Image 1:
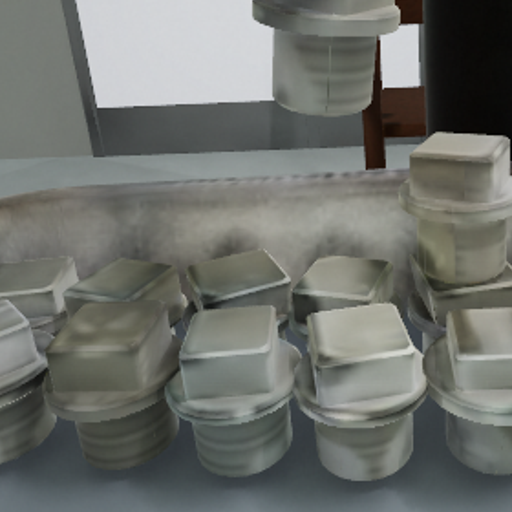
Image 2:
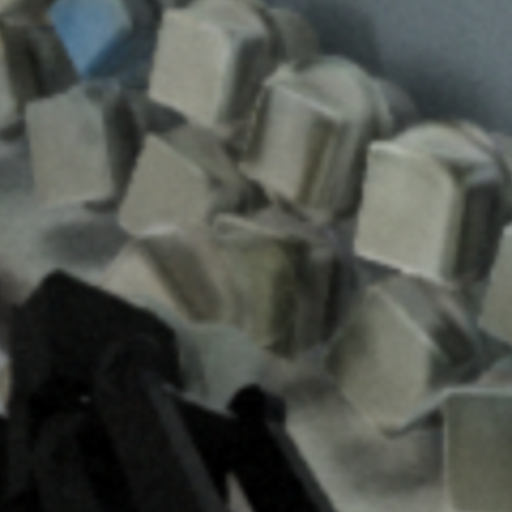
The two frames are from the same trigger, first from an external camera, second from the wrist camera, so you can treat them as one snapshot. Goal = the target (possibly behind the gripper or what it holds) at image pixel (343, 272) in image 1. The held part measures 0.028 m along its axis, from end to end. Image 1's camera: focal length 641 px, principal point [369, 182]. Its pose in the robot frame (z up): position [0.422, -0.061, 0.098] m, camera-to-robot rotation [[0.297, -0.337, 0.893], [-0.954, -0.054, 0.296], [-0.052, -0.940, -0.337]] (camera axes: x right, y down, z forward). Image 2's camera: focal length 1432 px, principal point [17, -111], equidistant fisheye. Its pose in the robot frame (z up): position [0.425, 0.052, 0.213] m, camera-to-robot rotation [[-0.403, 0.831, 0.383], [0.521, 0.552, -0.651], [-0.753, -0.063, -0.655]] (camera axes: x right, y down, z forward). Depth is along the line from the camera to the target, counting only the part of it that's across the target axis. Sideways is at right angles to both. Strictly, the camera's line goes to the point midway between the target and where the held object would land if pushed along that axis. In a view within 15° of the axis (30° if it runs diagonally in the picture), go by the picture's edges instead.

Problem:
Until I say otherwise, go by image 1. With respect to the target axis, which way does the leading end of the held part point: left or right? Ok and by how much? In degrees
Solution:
7 degrees left

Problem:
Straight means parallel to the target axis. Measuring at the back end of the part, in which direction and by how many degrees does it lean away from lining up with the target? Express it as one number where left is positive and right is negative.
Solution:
-7°

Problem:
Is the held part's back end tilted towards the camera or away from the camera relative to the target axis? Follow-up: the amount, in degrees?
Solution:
6 degrees towards

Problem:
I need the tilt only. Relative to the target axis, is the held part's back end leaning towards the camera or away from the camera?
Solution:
Towards

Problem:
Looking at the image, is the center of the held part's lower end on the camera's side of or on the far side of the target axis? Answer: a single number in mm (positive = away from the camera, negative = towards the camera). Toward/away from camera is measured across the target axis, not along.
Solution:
-4

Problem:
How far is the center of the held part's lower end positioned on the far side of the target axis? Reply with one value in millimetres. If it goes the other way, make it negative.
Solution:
-4

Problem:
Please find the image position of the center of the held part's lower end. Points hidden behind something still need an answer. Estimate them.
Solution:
[321, 101]

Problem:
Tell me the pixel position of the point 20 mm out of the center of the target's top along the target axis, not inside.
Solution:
[337, 189]

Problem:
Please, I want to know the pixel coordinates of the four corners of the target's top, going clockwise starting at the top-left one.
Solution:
[320, 251], [393, 257], [370, 296], [289, 287]

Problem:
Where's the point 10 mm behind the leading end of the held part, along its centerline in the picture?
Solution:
[324, 51]

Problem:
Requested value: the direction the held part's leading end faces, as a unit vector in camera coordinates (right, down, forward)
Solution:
[-0.08, 0.90, 0.42]

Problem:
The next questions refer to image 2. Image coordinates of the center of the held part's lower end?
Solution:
[223, 395]

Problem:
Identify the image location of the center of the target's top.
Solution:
[378, 364]

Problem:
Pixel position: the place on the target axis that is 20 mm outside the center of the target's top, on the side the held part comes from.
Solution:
[299, 390]

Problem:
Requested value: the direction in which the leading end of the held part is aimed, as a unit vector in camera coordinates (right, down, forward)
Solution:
[0.81, 0.19, 0.56]

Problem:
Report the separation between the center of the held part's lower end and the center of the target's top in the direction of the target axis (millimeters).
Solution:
40

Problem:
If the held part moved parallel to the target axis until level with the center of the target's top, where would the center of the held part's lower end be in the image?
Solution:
[394, 343]

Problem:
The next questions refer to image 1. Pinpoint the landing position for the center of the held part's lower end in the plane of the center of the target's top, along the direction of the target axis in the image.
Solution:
[336, 282]

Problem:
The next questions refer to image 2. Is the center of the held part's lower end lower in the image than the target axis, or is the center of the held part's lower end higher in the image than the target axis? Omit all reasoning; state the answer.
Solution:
Higher

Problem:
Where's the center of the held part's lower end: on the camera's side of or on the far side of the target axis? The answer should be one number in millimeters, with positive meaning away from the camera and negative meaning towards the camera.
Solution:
-4
